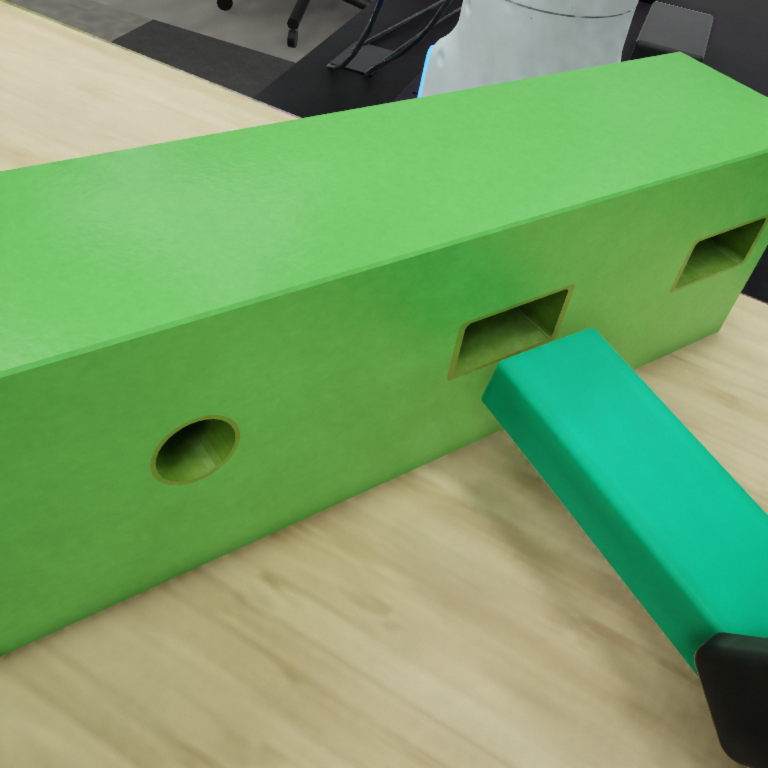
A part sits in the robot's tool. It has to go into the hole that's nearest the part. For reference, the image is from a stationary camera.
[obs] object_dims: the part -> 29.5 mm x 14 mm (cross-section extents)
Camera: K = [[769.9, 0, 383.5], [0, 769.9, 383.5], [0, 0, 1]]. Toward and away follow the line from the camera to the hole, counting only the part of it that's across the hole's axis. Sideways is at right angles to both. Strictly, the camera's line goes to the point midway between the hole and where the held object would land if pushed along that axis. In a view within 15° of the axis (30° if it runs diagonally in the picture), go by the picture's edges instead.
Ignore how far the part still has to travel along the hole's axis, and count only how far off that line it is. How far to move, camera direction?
1.6 mm toward the camera.
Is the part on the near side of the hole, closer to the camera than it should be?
No
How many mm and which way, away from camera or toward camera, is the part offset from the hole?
1.6 mm away from the camera.
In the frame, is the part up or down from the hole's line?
It's down from the line in the frame.
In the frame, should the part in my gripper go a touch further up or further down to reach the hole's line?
up
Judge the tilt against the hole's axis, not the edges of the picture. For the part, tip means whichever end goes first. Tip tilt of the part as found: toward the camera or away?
As found, the tip is tilted 5° toward the camera.
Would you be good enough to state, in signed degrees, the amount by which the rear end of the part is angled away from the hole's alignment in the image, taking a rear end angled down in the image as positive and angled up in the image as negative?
+6°
